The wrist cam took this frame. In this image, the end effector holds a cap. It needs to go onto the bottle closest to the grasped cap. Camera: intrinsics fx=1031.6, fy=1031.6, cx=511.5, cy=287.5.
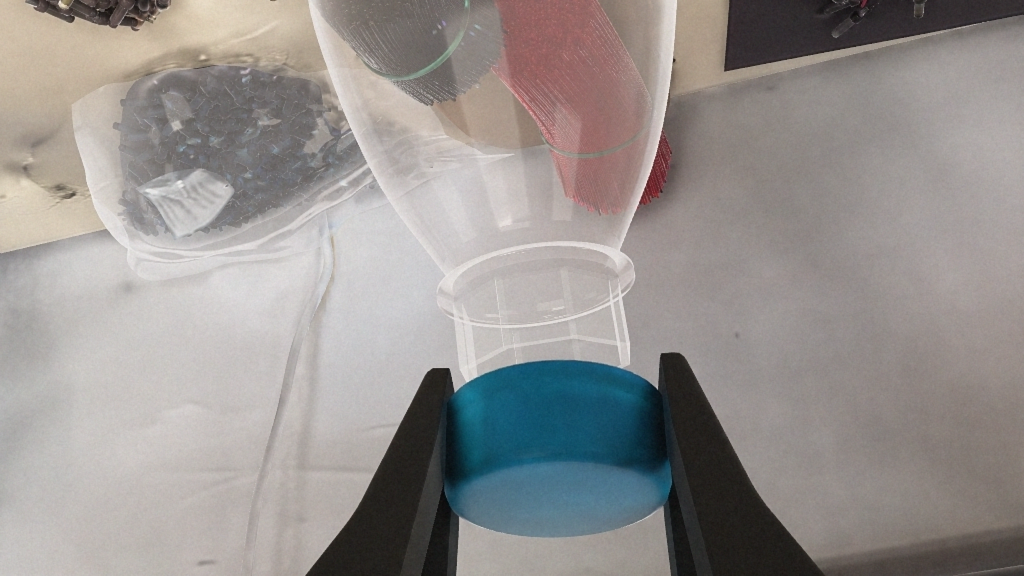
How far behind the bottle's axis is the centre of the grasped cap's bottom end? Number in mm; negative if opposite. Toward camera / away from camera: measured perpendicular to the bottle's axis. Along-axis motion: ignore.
0.1
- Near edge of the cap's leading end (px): (549, 358)
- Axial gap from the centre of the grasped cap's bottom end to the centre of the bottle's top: 7.0 mm
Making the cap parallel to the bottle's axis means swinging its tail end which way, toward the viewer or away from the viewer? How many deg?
Away, 11 deg
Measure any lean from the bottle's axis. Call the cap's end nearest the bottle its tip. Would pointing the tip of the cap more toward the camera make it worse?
No
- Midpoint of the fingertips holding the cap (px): (554, 384)
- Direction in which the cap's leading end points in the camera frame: [-0.02, -0.84, 0.54]
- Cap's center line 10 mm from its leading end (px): (557, 474)
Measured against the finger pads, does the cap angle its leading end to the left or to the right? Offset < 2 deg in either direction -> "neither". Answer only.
neither
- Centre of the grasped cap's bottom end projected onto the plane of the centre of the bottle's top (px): (548, 367)
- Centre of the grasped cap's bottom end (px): (554, 411)
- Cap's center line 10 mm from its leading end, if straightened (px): (563, 477)
